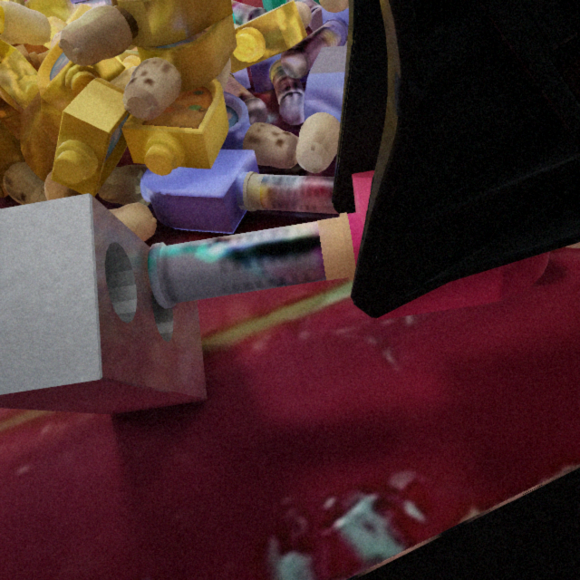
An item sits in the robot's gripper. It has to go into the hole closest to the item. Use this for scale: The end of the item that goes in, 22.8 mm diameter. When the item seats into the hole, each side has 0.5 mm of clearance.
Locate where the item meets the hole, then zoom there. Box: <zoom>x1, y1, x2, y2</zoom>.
<zoom>60, 120, 380, 440</zoom>
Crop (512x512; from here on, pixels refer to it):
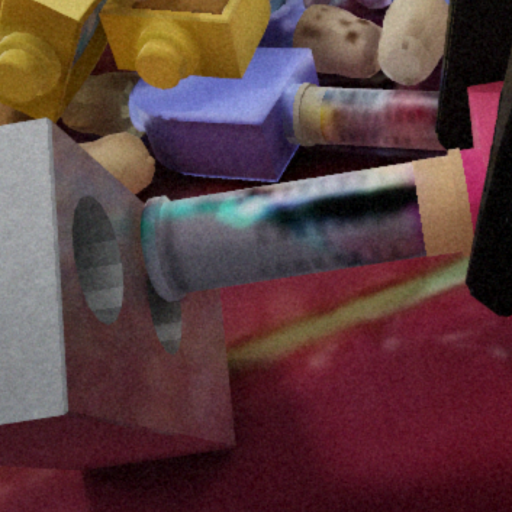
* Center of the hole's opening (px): (165, 301)
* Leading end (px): (157, 250)
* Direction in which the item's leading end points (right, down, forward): [-0.99, 0.15, 0.08]
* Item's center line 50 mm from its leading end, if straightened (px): (381, 213)
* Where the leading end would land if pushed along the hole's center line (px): (152, 250)
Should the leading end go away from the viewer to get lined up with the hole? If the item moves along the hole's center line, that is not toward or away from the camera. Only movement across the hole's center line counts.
Yes
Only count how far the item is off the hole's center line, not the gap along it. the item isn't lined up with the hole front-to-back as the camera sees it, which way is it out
forward, toward the camera
